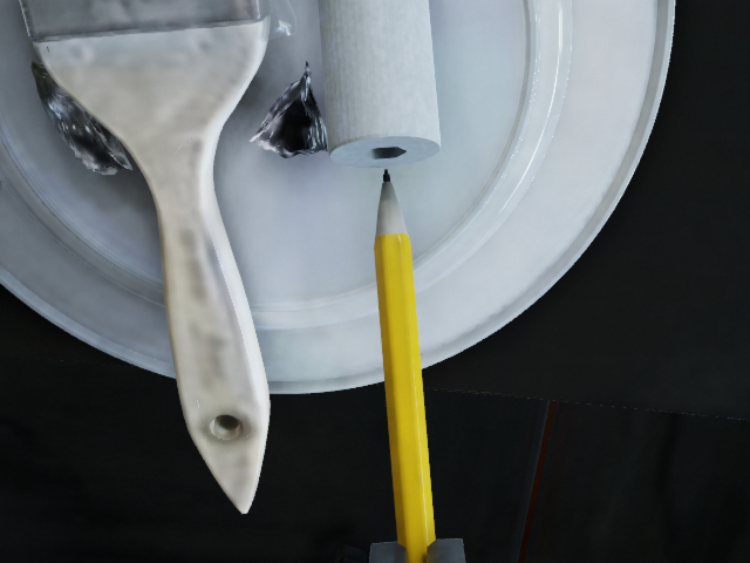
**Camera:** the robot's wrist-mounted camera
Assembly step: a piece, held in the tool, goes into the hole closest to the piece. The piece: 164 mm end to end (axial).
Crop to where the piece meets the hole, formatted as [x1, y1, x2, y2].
[290, 100, 480, 290]
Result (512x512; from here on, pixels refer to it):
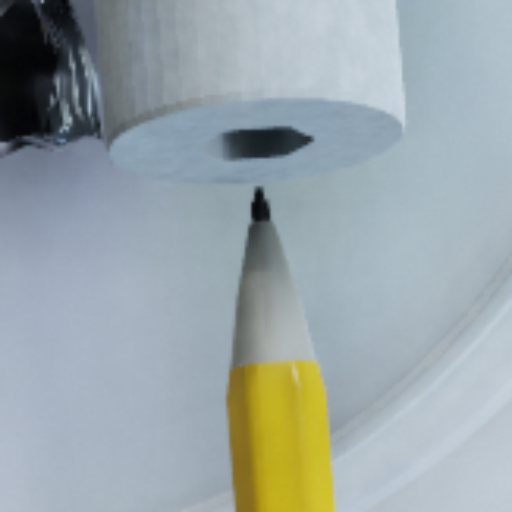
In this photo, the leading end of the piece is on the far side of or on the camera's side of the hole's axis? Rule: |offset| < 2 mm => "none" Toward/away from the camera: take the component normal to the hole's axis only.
Far side
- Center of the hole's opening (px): (255, 144)
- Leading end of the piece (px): (258, 188)
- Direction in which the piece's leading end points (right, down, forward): [-0.08, -1.00, 0.04]
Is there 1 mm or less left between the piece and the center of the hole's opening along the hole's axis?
Yes
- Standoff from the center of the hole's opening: 0.7 mm
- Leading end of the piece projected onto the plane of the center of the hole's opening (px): (258, 179)
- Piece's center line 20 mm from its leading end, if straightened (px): (279, 450)
